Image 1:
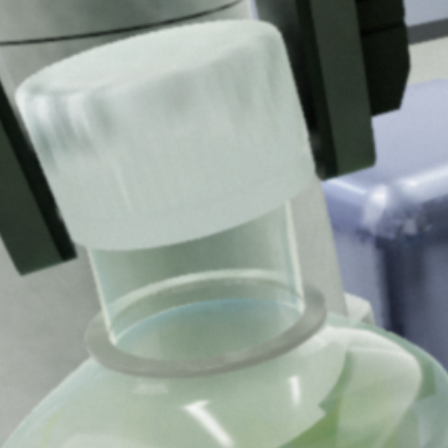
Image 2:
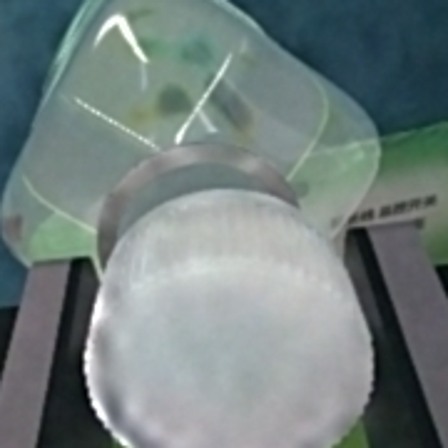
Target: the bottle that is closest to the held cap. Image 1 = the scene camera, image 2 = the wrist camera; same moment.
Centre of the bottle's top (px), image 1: [207, 314]
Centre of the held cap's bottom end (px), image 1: [191, 195]
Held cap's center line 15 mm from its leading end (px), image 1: [153, 76]
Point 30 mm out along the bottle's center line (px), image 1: [163, 85]
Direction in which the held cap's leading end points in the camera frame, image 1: [0.18, 0.83, 0.52]
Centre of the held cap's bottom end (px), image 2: [222, 300]
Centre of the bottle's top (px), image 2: [200, 244]
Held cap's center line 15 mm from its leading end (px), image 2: [226, 371]
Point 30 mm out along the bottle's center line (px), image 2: [232, 361]
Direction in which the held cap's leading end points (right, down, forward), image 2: [0.08, -0.51, 0.85]
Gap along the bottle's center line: 16 mm
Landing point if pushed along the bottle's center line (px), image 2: [206, 245]
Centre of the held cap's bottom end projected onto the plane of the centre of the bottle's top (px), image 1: [214, 314]
